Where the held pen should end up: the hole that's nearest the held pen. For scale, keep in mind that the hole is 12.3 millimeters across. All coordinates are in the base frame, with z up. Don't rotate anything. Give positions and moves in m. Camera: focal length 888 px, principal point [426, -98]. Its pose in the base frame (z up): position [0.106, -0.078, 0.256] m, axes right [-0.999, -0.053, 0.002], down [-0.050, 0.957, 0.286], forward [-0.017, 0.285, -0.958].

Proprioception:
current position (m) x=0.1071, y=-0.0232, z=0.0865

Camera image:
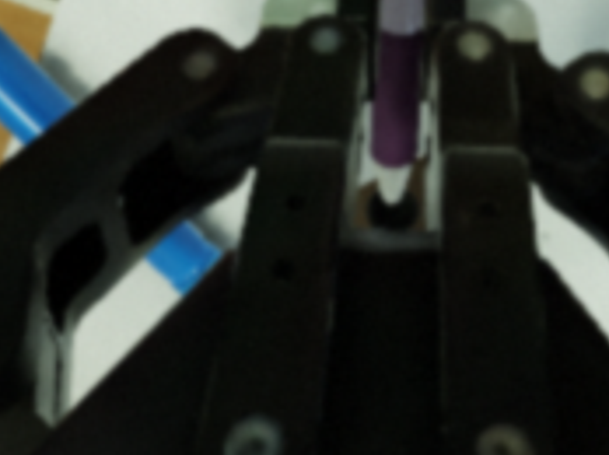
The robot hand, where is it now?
x=0.1071, y=-0.0232, z=0.0865

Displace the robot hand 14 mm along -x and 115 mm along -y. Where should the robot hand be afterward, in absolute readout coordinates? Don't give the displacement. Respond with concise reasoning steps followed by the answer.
Now at x=0.1071, y=-0.0232, z=0.0865
Move by x=-0.0140, y=-0.1150, z=0.0000
x: 0.1071 - 0.0140 = 0.0931
y: -0.0232 - 0.1150 = -0.1382
z: 0.0865 + 0.0000 = 0.0865
Answer: x=0.0931, y=-0.1382, z=0.0865

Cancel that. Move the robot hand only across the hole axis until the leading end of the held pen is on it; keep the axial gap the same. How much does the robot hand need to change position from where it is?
x=-0.0004, y=-0.0022, z=-0.0047
